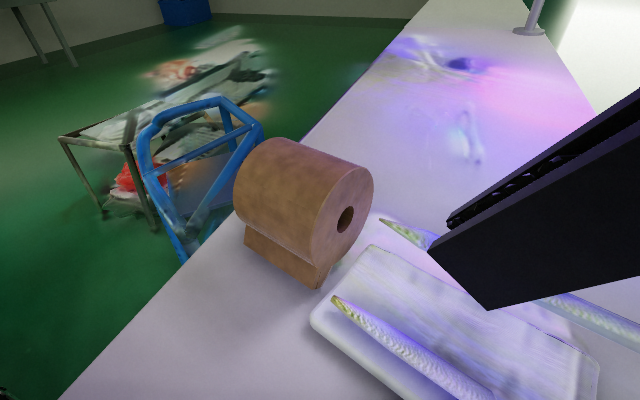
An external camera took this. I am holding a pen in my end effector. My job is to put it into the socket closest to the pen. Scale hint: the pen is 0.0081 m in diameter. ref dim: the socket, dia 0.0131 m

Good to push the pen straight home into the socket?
Not yet. Move the pen 7 mm toward the bottom of the picture and 3 mm to the near side. Then push it straight in.
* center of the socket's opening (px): (345, 219)
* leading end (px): (379, 218)
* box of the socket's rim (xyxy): [336, 206, 353, 233]
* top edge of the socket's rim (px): (351, 206)
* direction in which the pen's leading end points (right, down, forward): [-0.79, -0.38, 0.47]
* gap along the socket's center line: 13 mm
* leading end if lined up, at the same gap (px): (370, 232)
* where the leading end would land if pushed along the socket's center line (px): (353, 207)
